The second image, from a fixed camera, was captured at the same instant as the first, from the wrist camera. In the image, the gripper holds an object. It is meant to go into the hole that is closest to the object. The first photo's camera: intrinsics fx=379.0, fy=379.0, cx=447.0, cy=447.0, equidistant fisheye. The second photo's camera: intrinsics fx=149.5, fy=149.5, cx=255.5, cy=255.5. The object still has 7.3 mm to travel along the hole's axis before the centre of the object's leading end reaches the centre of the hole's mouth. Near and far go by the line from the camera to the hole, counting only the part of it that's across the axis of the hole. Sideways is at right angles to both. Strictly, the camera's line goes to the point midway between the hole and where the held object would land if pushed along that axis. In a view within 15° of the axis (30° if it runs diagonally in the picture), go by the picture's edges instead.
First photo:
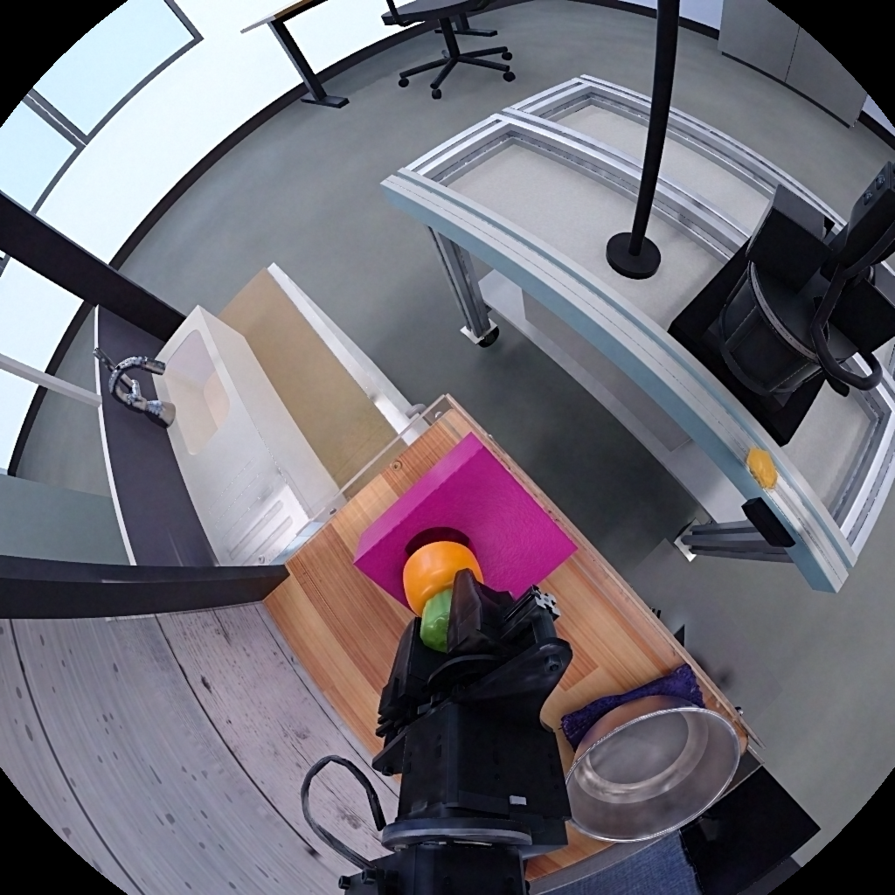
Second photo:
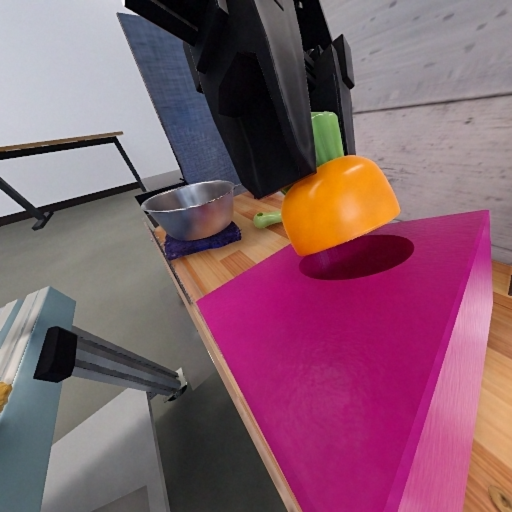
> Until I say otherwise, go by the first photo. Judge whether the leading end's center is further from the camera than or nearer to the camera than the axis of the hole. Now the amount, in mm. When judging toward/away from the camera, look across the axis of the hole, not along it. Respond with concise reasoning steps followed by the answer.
The first photo: leading end at (439, 568), hole at (439, 560)
The second photo: leading end at (342, 237), hole at (346, 254)
Let g be the gap along the axis, d the offset away from the first photo's camera, and s the offset to the right in the first photo
s ≈ -0.5 mm
In the first photo it looks 4.1 mm out along the axis: 0.49 g + 0.87 d = 4.1
In the second photo it looks 7.0 mm out along the axis: 0.92 g + 0.36 d - 0.14 s = 7.0
Solving: g = 7.3 mm, d = 0.6 mm
=> further, 0.6 mm
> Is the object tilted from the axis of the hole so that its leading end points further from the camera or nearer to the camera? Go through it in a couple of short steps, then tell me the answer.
If it were straight, the object would be seen about 31° from end-on
It's seen about 44° from end-on
Its back end leans 44 - 31 = 13° further from the camera, so its leading end points nearer to the camera
=> nearer
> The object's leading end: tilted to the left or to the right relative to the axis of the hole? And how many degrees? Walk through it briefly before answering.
Leading end at (439, 568)
20 mm back along its center line: (447, 597)
If it were straight, that would be at (442, 590)
The difference has a component of 3.6 px to the right
At about 2.18 px/mm, that's 3.6 / 2.18 = 1.7 mm
Its back end leans asin(1.7 / 20) = 5° that way, so its leading end points to the left
=> left, 5°
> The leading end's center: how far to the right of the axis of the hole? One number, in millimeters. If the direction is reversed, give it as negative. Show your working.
Leading end at (439, 568), hole at (439, 560)
Gap along the axis ≈ 7.3 mm
Pushed straight in, it lands at (438, 561)
Its miss has a component of 1.0 px to the left
Scale that way ≈ 1.92 px/mm
Offset = 1.0 / 1.92 = 0.5 mm
=> -0.5
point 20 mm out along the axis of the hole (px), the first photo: (442, 580)
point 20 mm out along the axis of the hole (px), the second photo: (332, 206)
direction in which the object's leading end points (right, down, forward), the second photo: [0.44, 0.90, -0.02]
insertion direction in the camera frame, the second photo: [0.39, 0.89, 0.23]
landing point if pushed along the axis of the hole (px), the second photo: (346, 253)
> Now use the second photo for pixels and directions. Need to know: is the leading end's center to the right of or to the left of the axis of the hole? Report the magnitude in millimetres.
right, 0.3 mm
